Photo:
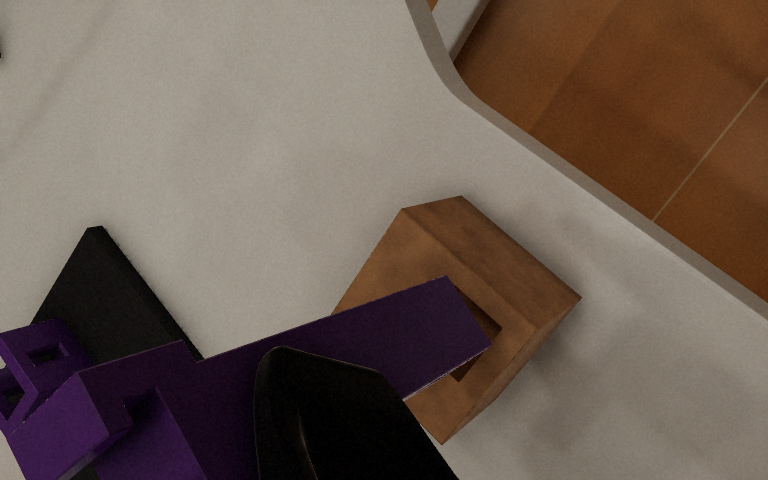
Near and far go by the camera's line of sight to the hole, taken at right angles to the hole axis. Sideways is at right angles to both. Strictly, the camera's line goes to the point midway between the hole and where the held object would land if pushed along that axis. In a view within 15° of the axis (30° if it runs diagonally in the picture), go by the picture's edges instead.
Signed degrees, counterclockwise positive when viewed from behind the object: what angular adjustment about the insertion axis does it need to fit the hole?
+15.9

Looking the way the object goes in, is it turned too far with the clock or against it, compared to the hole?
With it

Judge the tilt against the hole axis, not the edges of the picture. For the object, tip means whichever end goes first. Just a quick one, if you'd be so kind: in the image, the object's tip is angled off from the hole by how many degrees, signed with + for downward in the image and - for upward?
+1.5°

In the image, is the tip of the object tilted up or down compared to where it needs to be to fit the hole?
down

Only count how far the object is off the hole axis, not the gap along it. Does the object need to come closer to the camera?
No.

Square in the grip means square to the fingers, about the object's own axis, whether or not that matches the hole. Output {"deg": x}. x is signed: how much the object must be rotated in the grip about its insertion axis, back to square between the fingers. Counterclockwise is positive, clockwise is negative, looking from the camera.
{"deg": 13.8}

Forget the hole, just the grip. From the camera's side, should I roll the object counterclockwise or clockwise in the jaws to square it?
counterclockwise

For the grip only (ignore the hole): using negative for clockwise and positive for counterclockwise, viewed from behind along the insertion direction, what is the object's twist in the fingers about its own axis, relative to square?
-13.8°

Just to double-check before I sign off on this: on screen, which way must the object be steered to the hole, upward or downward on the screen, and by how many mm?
Downward, 1 mm

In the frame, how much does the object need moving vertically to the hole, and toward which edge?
1 mm, toward the bottom edge
